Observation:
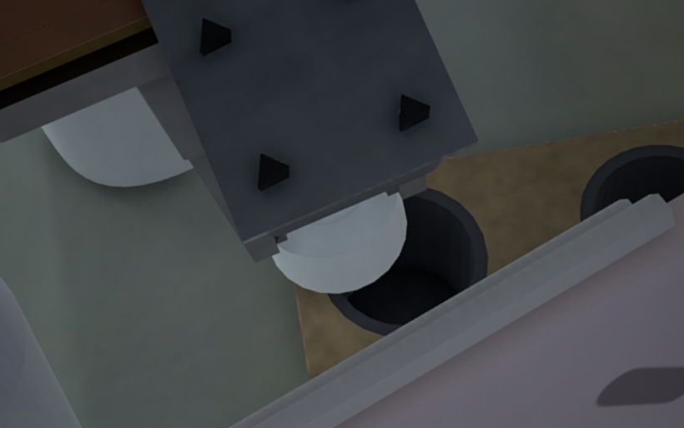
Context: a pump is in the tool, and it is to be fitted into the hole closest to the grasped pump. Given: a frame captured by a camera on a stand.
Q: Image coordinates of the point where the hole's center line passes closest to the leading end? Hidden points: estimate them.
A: (401, 212)
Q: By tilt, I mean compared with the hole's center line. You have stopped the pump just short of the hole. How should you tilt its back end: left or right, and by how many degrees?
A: Right, 5°
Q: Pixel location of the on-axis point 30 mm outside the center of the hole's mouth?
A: (400, 179)
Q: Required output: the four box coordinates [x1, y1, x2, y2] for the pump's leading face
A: [267, 168, 407, 293]
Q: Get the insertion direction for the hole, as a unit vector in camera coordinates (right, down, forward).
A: [0.07, 0.50, 0.86]
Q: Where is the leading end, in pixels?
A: (336, 229)
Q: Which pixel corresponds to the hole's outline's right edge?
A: (476, 254)
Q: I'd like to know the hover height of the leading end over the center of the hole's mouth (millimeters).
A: 18
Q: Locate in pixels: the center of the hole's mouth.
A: (403, 258)
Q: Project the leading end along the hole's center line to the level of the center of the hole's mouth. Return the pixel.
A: (341, 275)
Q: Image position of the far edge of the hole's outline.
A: (398, 195)
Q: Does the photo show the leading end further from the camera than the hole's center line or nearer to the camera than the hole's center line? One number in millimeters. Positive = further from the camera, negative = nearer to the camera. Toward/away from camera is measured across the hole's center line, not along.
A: -3
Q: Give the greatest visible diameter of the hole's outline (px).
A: 143
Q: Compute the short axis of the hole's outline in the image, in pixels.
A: 129
